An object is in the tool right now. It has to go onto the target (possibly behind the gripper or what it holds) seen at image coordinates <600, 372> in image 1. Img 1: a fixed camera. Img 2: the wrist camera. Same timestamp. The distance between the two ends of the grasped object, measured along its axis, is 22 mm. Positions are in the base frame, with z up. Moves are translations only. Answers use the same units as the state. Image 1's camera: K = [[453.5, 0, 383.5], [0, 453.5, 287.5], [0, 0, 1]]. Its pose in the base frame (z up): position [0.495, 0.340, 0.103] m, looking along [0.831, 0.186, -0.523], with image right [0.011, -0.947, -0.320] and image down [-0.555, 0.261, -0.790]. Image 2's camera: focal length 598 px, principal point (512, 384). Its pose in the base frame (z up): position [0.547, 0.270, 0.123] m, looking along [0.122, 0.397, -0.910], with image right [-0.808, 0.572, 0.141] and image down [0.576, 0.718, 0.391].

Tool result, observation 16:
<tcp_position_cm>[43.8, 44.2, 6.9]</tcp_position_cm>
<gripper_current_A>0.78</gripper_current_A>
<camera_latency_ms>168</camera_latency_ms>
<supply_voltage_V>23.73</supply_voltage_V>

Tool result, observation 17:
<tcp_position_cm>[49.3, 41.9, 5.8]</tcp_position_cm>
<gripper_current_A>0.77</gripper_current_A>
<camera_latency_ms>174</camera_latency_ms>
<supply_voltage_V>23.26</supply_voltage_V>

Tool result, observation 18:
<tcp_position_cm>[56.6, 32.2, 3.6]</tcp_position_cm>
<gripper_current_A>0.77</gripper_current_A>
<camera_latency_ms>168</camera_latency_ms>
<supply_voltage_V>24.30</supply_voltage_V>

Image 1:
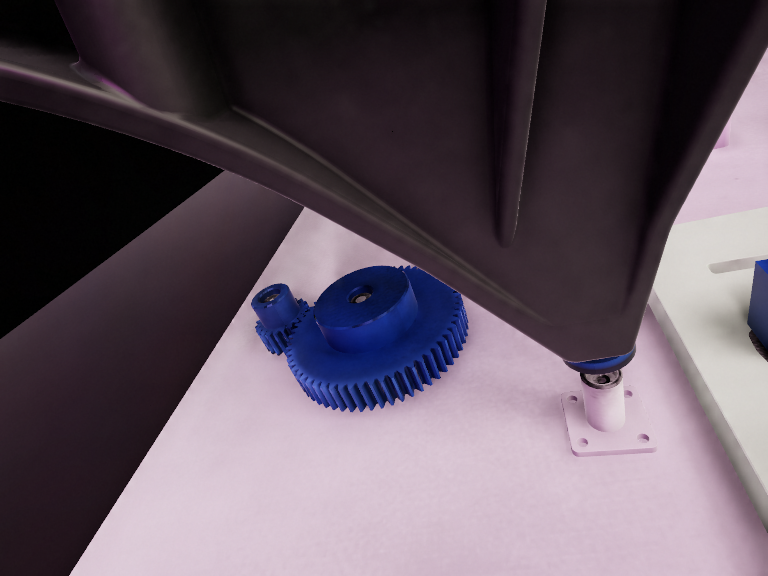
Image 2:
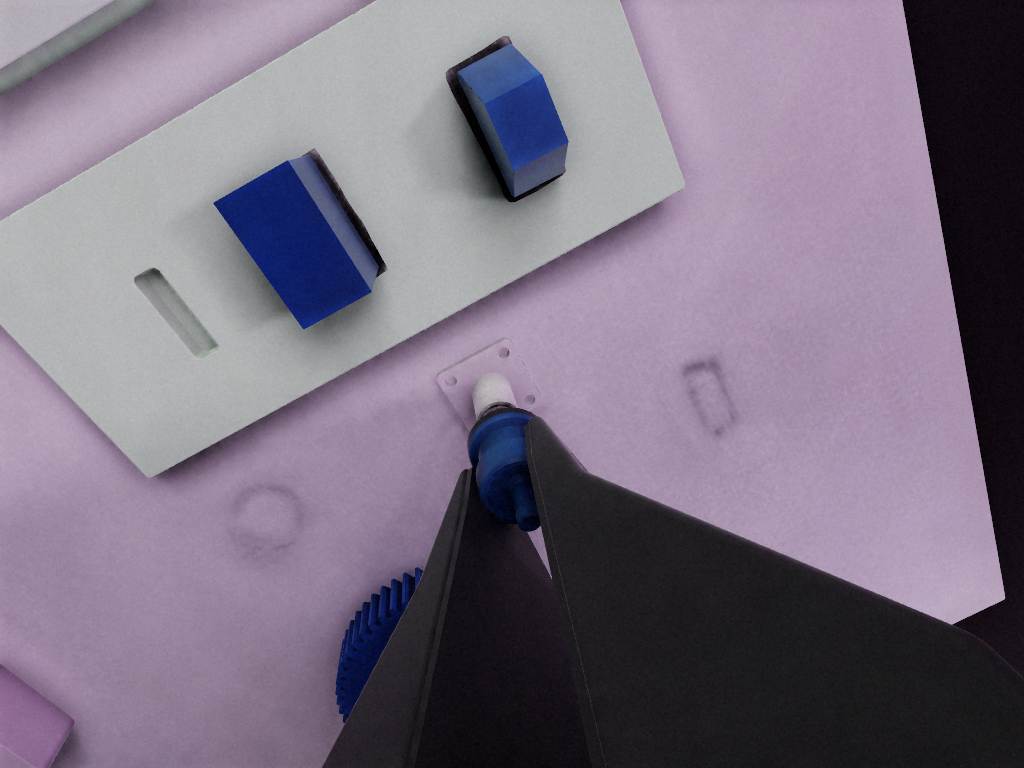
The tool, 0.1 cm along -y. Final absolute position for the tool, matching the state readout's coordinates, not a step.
[56.6, 32.1, 3.6]
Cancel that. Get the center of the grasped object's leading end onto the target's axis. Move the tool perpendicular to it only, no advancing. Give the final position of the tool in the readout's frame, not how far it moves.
[56.6, 32.2, 3.6]
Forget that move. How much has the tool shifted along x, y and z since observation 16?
[12.8, -12.0, -3.3]
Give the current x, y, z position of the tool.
[56.6, 32.2, 3.6]
